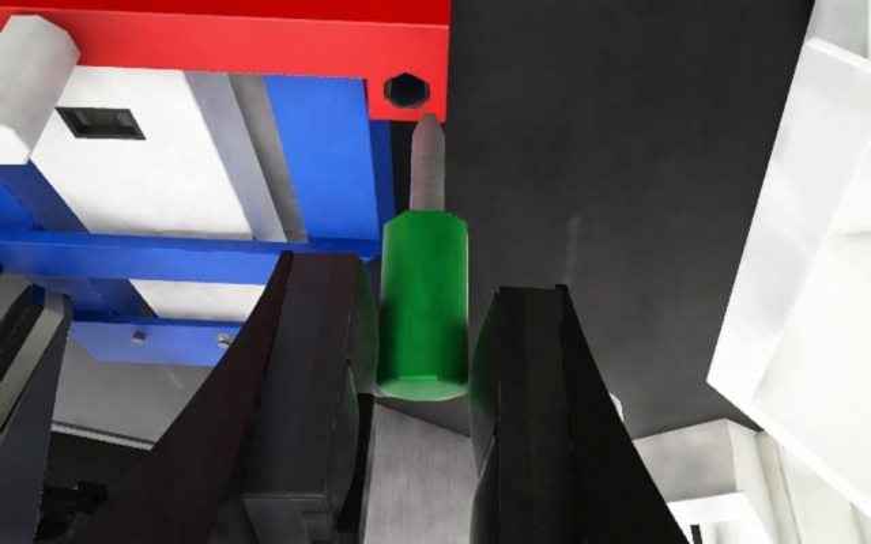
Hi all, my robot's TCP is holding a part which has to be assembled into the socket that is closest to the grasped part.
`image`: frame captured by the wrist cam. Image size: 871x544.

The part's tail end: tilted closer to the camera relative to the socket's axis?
no
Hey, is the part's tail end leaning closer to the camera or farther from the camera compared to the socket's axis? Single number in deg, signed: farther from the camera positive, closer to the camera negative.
7
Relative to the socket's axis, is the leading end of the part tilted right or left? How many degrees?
left, 2°
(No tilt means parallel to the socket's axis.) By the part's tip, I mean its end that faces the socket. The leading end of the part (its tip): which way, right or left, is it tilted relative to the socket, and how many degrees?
Left, 2°
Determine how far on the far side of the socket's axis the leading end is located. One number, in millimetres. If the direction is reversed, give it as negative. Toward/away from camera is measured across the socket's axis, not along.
-3
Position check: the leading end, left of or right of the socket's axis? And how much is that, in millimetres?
right, 5 mm
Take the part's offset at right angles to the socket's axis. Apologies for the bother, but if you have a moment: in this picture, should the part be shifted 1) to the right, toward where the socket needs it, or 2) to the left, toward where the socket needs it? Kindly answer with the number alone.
2
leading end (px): [428, 115]
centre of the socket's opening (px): [406, 92]
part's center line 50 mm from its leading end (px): [423, 372]
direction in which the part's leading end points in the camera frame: [0.01, -0.91, 0.41]
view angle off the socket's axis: 43°
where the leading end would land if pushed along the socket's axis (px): [430, 82]
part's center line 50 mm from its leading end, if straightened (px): [413, 358]
